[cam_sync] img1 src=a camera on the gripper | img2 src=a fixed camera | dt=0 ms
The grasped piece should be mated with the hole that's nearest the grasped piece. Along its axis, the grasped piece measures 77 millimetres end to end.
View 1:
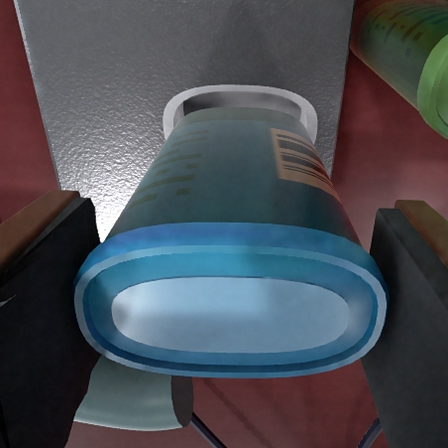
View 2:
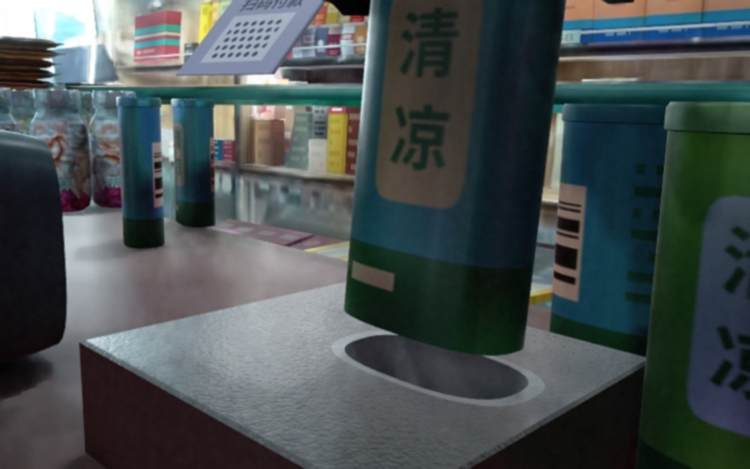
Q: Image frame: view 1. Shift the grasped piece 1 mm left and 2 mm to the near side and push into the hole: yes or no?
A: No. Tilt the grasped piece's back end 4.6° to the far side, pivoting on its leading end. Then make that move, and slide it straight in.
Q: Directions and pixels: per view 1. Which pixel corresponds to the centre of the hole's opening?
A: [239, 128]
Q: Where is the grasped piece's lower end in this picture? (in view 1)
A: [240, 144]
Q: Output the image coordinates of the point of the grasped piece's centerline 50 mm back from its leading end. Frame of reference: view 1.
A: [235, 222]
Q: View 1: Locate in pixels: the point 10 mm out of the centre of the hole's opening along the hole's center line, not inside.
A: [238, 140]
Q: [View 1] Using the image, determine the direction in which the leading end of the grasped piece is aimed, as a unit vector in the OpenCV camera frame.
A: [0.00, -0.46, 0.89]
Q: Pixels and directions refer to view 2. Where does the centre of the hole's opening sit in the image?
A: [431, 363]
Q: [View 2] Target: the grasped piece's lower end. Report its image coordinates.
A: [428, 325]
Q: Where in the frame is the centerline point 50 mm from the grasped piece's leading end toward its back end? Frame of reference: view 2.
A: [455, 64]
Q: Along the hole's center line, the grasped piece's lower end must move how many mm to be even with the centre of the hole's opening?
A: 8 mm
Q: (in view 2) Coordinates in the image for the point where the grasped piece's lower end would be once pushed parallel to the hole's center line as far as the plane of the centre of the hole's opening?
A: [427, 365]
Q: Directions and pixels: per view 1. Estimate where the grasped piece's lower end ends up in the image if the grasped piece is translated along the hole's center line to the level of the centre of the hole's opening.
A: [241, 134]
